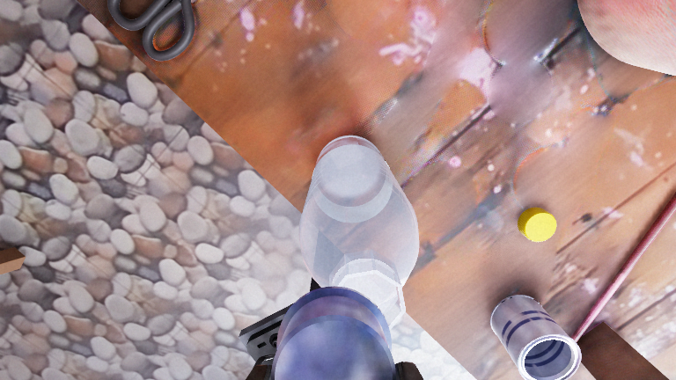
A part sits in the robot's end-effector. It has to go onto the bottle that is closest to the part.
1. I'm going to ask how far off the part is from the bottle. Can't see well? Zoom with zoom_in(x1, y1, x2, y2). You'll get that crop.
zoom_in(240, 150, 470, 380)
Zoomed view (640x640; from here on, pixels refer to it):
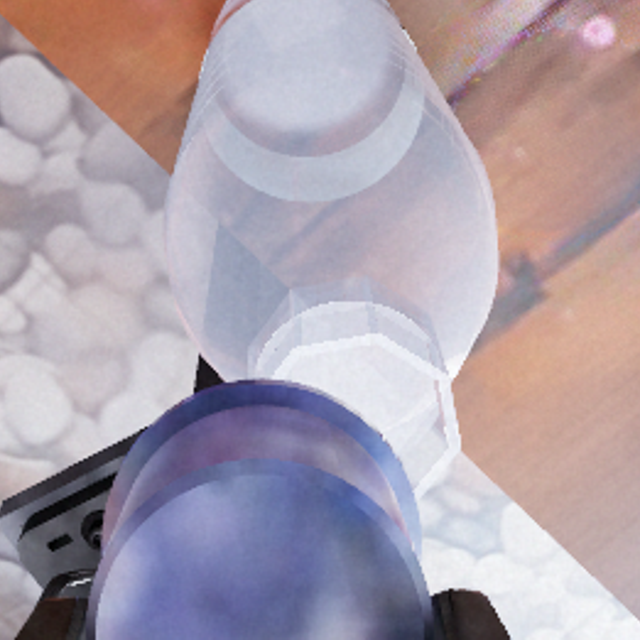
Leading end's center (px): [261, 534]
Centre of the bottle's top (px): [354, 429]
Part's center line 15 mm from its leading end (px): [260, 607]
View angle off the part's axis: 24°
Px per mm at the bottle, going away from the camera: 6.9
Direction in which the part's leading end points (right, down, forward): [0.00, -0.02, 1.00]

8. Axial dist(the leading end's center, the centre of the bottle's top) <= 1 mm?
No
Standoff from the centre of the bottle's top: 21.6 mm
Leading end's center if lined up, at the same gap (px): [370, 548]
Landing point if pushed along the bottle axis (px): [264, 417]

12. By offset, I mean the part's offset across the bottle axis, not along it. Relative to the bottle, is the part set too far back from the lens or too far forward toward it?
Too far forward toward the lens, 2.4 mm.

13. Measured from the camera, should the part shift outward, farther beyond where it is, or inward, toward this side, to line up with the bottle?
Outward

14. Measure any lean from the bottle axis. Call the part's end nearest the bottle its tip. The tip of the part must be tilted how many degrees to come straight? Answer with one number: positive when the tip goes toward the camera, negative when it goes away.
+15°

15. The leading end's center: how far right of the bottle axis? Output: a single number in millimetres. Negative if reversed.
-11.3

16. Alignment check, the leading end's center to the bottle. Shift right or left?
Right
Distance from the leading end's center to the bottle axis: 11.5 mm
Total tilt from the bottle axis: 15°
